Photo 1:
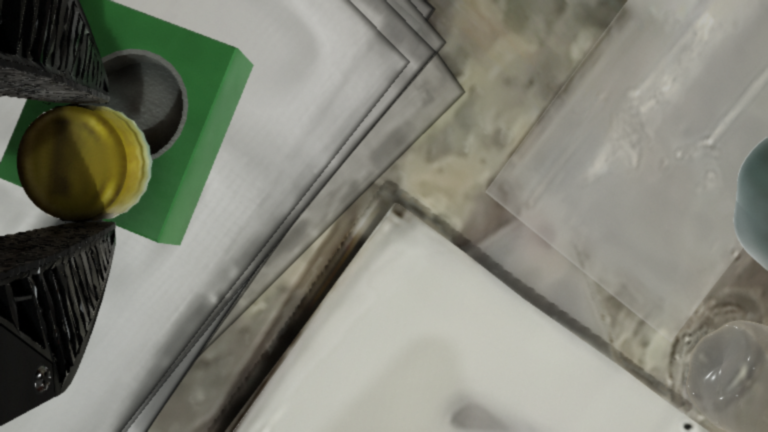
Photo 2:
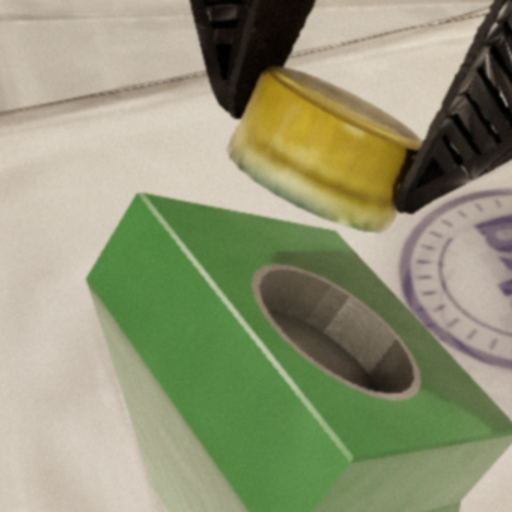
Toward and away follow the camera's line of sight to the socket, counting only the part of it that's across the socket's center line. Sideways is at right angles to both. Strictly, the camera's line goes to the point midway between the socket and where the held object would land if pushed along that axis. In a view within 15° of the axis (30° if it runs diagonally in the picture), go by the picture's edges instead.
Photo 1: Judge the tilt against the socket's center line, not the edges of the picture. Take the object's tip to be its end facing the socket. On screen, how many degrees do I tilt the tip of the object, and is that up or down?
8°, down

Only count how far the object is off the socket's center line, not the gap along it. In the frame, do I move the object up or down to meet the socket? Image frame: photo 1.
up

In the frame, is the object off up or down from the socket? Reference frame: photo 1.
down

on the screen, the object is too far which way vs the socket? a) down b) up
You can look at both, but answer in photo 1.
a

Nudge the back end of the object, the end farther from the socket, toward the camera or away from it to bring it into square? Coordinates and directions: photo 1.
Away from it

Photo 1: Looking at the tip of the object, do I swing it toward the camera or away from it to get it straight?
Toward

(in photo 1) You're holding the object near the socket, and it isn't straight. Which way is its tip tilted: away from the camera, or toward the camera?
away
